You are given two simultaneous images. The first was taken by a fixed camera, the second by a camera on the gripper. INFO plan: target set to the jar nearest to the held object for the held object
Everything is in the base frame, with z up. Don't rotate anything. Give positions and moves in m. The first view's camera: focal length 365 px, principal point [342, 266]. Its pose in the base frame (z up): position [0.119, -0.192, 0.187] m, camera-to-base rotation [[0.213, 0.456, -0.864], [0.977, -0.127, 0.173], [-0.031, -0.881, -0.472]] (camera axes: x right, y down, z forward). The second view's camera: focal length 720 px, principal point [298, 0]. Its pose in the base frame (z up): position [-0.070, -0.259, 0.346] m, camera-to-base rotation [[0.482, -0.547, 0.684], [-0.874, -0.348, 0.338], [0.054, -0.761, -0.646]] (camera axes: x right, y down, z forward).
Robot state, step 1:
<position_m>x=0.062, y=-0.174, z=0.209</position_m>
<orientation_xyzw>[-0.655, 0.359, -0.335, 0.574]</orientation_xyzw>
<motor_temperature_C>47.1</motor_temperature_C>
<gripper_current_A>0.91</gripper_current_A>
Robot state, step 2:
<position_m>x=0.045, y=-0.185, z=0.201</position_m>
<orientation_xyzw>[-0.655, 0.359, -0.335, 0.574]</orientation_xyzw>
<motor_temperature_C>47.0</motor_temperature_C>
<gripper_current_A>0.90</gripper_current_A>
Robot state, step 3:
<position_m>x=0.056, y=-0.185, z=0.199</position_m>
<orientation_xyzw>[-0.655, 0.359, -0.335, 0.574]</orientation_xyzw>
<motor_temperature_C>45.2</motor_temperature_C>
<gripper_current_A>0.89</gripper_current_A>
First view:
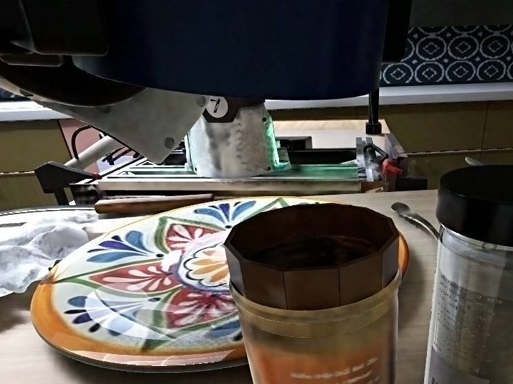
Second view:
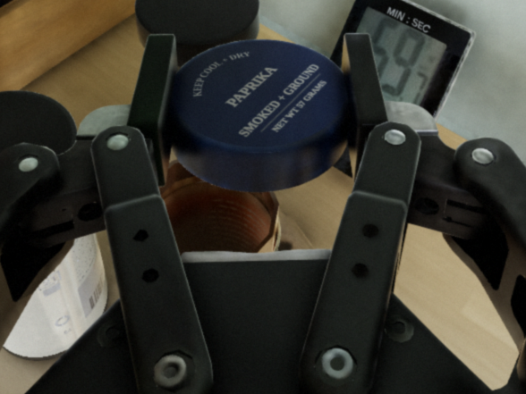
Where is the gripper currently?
x=0.056, y=-0.185, z=0.199

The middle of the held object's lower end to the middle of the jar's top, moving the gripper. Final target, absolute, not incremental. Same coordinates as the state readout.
x=0.046, y=-0.173, z=0.163

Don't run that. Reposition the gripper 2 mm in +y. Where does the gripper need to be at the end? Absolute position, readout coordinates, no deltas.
x=0.056, y=-0.183, z=0.199
